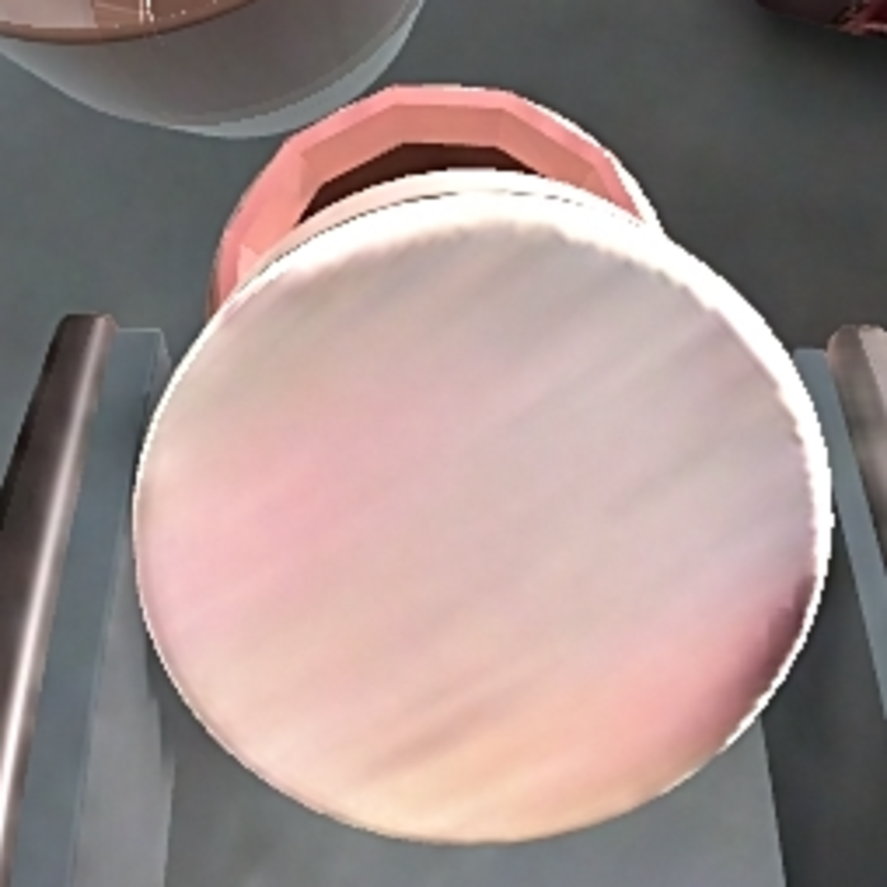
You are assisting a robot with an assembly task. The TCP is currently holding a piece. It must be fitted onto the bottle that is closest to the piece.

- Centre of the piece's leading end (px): (470, 456)
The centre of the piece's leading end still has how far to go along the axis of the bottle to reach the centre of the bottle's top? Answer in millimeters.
Unclear from nearly end-on: probably 2 to 13 mm. A look from the side would settle it.
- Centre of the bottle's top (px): (440, 305)
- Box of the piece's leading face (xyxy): [185, 167, 746, 702]
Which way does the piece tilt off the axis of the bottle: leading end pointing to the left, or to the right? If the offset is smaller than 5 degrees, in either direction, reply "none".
none
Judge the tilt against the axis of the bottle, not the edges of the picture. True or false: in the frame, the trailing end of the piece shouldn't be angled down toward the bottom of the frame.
True
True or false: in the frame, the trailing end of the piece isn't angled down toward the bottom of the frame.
False
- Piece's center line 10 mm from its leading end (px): (479, 509)
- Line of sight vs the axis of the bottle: 4 degrees
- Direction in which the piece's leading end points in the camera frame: [-0.04, -0.27, 0.96]
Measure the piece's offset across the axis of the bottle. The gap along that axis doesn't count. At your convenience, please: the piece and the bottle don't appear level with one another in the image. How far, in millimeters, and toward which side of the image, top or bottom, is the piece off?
Toward the bottom, 11.2 mm
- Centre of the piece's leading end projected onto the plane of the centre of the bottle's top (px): (470, 451)
